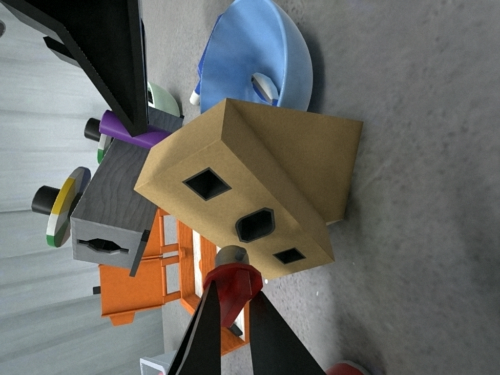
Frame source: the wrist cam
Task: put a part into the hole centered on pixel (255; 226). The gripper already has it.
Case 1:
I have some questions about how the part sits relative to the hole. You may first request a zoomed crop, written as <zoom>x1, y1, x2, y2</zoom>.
<zoom>170, 185, 360, 375</zoom>
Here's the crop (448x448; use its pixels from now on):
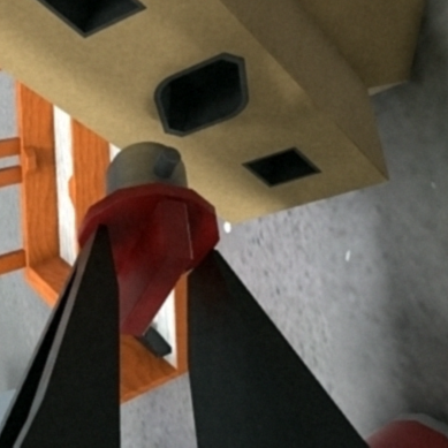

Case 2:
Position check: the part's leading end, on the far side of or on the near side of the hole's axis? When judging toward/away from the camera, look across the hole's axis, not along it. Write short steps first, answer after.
Leading end at (145, 164), hole at (201, 98)
Gap along the axis ≈ 12.5 mm
Pushed straight in, it lands at (148, 114)
Its miss has a component of 17.3 px to the far side
Scale that way ≈ 2.53 px/mm
Offset = 17.3 / 2.53 = 6.8 mm
Answer: Far side

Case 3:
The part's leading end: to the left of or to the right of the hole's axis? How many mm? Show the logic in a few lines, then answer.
Leading end at (145, 164), hole at (201, 98)
Gap along the axis ≈ 12.5 mm
Pushed straight in, it lands at (148, 114)
Its miss has a component of 52.8 px left
Scale that way ≈ 4.48 px/mm
Offset = 52.8 / 4.48 = 11.8 mm
Answer: 11.8 mm left

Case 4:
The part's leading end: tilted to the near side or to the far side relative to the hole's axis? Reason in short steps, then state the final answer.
If it were straight, the part would be seen about 61° from end-on
It's seen about 48° from end-on
Its tail end leans 61 - 48 = 13° to the near side, so its leading end points to the far side
Answer: Far side

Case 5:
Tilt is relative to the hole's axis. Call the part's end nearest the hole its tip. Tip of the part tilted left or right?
Left
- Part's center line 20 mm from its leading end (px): (150, 246)
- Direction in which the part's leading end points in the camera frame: [-0.11, -0.55, 0.83]
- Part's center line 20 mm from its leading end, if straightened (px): (139, 259)
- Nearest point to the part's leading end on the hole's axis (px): (201, 148)
